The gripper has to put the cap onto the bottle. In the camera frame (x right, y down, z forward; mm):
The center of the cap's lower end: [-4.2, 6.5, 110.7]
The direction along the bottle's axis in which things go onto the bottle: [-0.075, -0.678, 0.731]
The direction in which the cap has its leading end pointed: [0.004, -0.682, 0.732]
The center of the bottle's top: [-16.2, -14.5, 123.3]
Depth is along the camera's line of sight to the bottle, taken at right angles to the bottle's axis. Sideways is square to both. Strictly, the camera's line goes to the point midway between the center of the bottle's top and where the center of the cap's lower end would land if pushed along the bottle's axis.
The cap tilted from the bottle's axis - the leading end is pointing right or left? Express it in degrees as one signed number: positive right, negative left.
+5
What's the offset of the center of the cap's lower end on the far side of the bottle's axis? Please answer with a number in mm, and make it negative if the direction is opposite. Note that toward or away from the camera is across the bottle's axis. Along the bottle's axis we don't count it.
+6.3
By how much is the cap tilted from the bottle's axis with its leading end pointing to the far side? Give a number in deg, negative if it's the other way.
0
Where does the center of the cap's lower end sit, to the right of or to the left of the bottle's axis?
Right
